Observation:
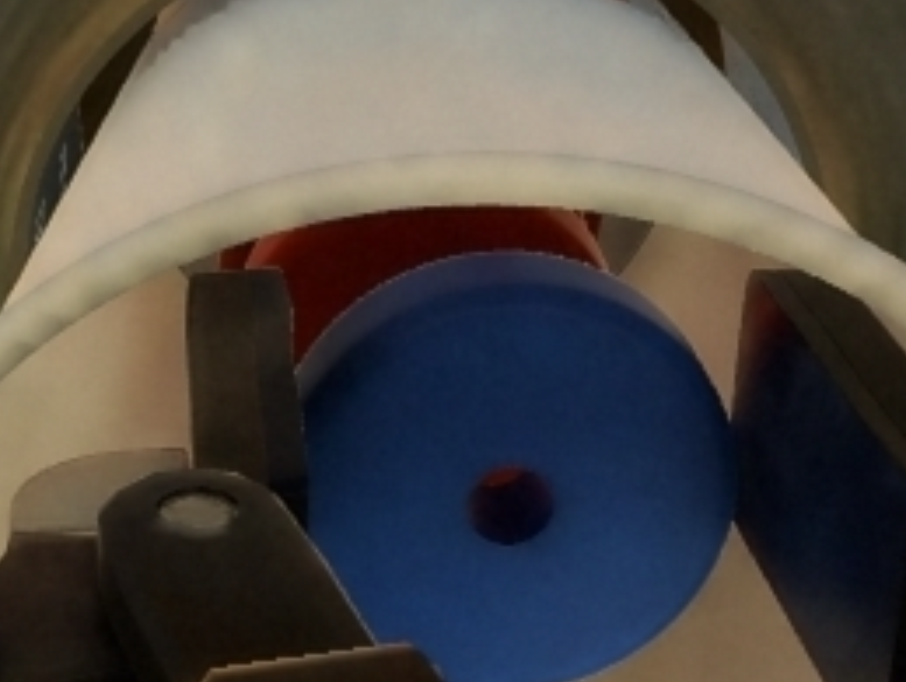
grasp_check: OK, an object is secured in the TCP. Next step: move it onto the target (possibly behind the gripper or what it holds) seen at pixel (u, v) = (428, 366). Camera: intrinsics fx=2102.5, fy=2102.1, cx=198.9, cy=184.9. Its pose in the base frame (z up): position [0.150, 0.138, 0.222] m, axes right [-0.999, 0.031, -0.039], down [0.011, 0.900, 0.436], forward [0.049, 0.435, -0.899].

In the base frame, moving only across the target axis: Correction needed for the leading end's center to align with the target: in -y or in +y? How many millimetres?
+y, 5.2 mm

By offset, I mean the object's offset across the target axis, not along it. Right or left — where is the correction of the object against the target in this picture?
Left

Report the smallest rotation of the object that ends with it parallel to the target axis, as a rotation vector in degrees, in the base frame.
[-5, 4, 0]

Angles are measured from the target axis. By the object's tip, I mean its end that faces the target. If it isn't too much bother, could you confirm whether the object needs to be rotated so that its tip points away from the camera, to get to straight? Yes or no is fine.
No

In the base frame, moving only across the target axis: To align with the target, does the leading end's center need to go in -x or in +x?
+x

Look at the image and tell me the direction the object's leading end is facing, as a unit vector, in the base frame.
[0.07, 0.09, -0.99]

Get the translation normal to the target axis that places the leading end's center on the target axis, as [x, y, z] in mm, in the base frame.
[3.9, 5.2, 0.0]

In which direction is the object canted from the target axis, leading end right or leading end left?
Left

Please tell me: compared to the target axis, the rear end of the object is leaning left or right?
Right

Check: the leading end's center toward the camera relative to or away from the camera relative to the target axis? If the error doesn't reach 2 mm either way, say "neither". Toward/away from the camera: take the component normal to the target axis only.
Toward

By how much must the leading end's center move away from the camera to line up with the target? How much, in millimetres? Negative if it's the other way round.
4.6

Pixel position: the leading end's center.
[491, 448]

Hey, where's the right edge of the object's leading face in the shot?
[710, 413]

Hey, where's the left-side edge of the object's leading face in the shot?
[273, 482]

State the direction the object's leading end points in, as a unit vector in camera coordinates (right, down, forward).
[-0.03, -0.35, 0.94]

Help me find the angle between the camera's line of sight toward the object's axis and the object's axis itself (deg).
29°

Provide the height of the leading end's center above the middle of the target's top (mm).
22.1 mm

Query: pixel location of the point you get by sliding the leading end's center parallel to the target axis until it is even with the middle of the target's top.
[470, 317]
